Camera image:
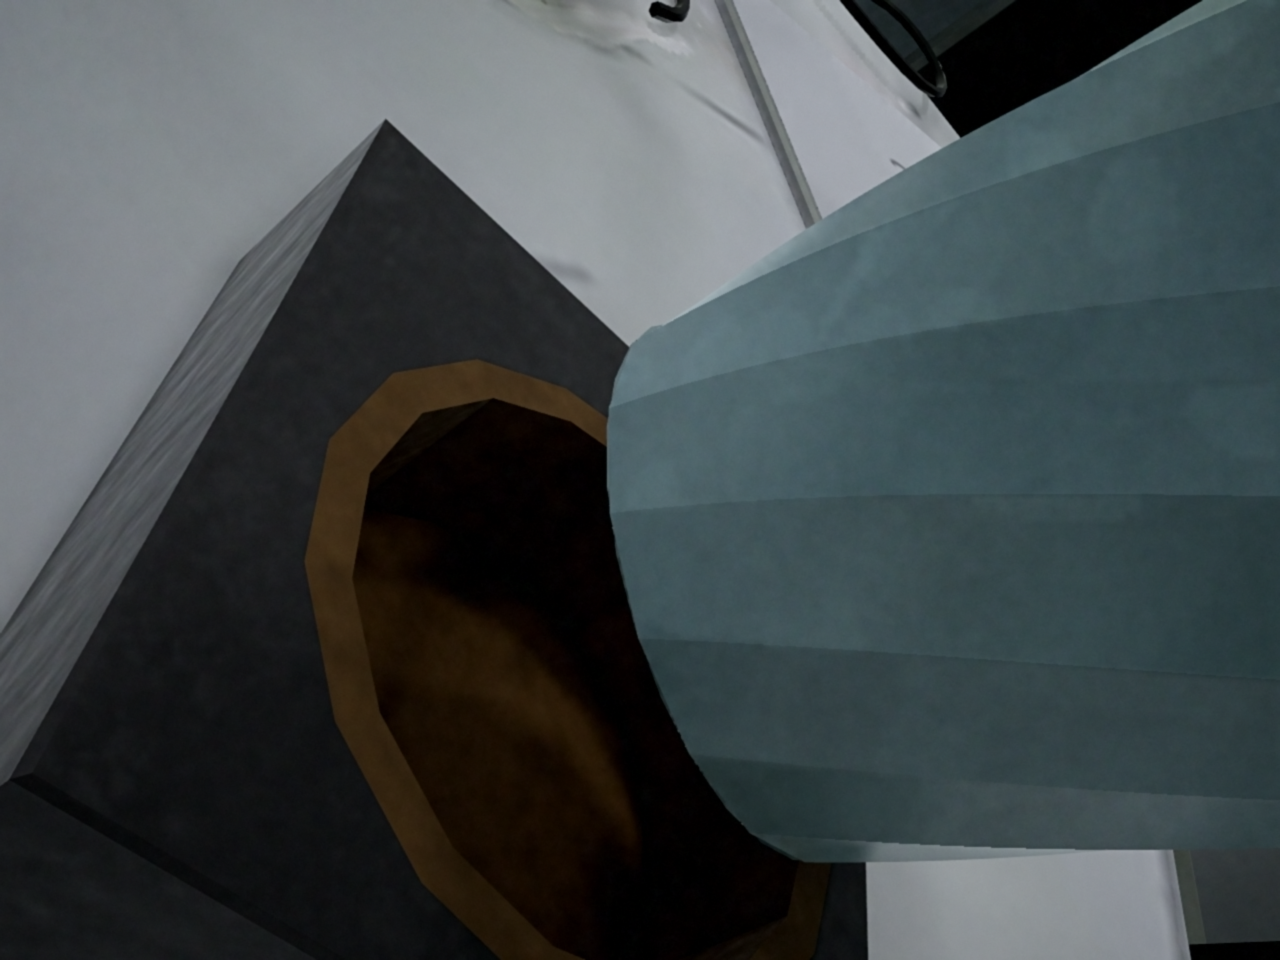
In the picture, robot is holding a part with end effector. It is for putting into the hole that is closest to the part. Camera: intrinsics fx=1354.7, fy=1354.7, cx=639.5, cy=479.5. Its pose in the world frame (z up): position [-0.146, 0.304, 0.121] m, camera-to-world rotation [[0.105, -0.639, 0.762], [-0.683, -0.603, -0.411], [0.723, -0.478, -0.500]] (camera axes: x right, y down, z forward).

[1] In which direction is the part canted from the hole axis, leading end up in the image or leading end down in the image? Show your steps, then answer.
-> Leading end at (758, 581)
30 mm back along its center line: (1032, 498)
If it were straight, that would be at (999, 442)
The difference has a component of 65.5 px down in the image
At about 10.53 px/mm, that's 65.5 / 10.53 = 6.2 mm
Its tail end leans asin(6.2 / 30) = 12° that way, so its leading end points up in the image
Answer: up
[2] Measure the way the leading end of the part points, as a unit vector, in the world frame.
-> [0.06, 0.21, -0.98]
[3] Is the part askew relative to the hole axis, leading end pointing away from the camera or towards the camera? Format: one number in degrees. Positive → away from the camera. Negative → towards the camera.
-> -4
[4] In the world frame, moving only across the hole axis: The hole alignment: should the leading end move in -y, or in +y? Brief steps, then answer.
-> Move down in the image ≈ 0.0 mm, along [-0.58, -0.81, 0.00]
Move away from the camera ≈ -3.7 mm, along [0.81, -0.58, 0.00]
y: 0.0 × -0.81 + -3.7 × -0.58 = 2.1 mm
Answer: +y
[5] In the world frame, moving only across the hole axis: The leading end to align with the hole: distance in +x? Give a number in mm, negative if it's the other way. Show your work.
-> Move down in the image ≈ 0.0 mm, along [-0.58, -0.81, 0.00]
Move away from the camera ≈ -3.7 mm, along [0.81, -0.58, 0.00]
x: 0.0 × -0.58 + -3.7 × 0.81 = -3.0 mm
Answer: -3.0
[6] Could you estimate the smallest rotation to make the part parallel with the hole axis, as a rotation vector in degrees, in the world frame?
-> [-12, 3, 0]
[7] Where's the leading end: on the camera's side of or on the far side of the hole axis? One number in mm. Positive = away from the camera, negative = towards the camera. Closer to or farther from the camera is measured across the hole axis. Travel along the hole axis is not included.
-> 3.7
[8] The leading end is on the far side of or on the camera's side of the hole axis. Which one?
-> far side
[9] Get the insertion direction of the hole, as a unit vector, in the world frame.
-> [0.00, 0.00, -1.00]
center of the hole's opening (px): (607, 668)
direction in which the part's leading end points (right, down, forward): [-0.84, 0.30, 0.45]
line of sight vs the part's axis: 67°
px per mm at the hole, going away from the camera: 5.2
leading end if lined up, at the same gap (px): (744, 589)
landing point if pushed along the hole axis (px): (623, 658)
